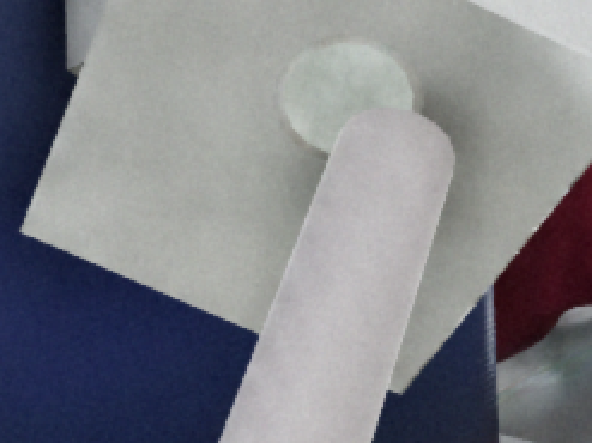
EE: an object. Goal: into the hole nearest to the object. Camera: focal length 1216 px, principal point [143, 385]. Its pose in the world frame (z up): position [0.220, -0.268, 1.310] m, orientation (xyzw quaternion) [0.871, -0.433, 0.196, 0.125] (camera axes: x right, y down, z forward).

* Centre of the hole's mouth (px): [347, 101]
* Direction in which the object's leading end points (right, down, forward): [0.34, -0.77, 0.54]
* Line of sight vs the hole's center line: 32 deg
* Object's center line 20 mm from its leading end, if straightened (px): [383, 247]
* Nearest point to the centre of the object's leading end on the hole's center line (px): [344, 119]
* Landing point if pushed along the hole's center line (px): [397, 136]

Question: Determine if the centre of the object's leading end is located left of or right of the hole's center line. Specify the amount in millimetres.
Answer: 7.2 mm right

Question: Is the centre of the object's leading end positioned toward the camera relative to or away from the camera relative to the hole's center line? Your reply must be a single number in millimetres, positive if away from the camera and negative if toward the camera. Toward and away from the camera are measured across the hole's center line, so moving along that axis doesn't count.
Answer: 4.4

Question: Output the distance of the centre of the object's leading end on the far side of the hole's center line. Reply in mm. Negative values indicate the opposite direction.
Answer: 4.4

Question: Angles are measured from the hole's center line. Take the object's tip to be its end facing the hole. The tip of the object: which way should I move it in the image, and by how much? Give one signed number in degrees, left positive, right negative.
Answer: 8°

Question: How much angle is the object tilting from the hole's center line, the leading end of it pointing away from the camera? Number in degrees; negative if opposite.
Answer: -9

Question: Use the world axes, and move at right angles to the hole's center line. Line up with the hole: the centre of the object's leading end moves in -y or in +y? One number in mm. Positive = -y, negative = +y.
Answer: -8.3

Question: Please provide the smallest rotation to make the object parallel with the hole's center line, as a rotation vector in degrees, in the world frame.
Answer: [0, 12, 0]

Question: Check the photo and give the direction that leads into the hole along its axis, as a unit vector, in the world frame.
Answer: [0.84, 0.00, -0.55]
